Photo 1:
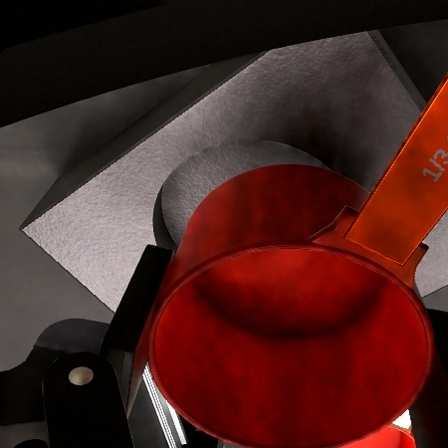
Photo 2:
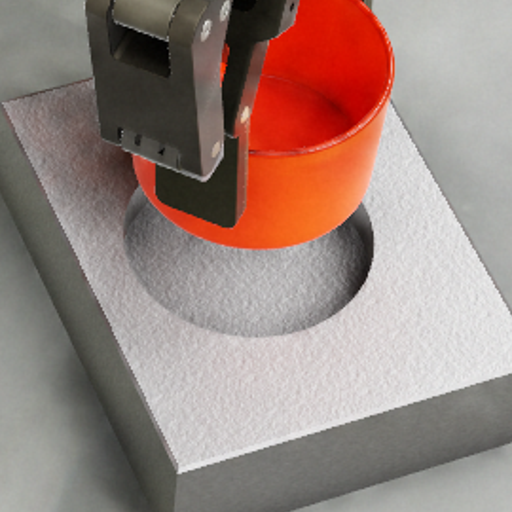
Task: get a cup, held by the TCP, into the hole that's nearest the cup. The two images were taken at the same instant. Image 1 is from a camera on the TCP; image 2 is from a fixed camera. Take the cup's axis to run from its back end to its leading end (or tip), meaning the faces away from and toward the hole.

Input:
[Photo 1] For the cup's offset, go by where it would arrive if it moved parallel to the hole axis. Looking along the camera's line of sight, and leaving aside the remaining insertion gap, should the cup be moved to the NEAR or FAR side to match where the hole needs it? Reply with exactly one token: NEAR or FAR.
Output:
FAR

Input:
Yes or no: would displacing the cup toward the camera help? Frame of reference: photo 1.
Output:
No

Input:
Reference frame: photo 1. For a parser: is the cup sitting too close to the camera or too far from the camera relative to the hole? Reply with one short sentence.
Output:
It is too close to the camera.

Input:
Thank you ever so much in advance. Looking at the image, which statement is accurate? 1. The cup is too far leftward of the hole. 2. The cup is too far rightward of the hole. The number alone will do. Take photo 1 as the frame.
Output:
2

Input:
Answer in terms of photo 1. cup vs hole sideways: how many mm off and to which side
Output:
11.0 mm, right

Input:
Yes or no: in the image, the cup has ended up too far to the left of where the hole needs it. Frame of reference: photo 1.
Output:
No
